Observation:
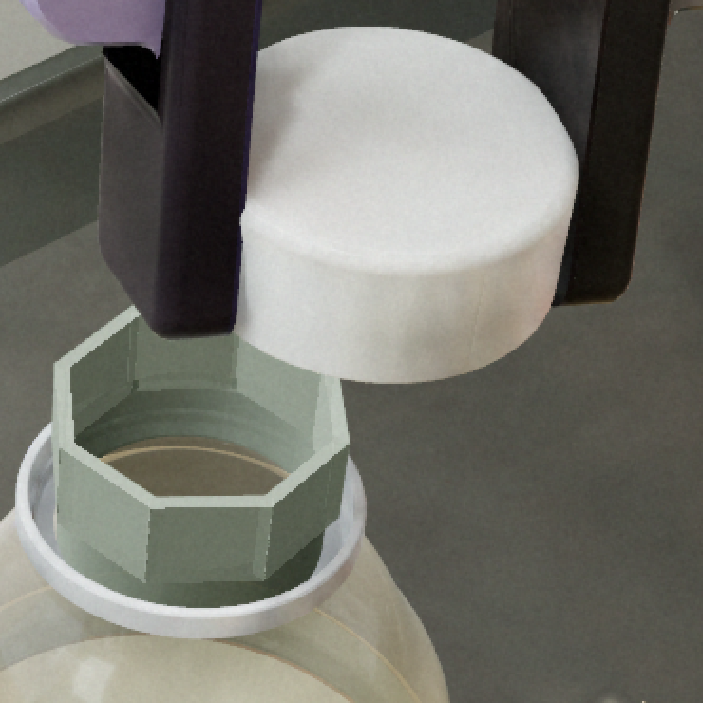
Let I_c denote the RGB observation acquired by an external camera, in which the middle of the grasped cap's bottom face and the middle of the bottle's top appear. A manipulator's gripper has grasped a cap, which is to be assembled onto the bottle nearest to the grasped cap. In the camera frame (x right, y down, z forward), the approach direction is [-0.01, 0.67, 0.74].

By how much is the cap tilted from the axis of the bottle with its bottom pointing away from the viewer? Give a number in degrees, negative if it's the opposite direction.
0
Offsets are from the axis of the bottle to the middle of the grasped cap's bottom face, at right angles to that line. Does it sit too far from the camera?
Yes.
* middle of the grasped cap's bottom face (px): (368, 256)
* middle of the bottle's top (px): (201, 401)
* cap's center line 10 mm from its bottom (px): (383, 172)
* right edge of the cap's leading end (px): (556, 280)
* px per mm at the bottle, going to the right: 10.8
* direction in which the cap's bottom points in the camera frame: [-0.02, 0.68, 0.74]
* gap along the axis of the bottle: 12.4 mm
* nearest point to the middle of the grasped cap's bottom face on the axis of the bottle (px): (212, 302)
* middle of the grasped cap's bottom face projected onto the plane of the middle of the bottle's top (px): (353, 354)
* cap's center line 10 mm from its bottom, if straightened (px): (382, 172)
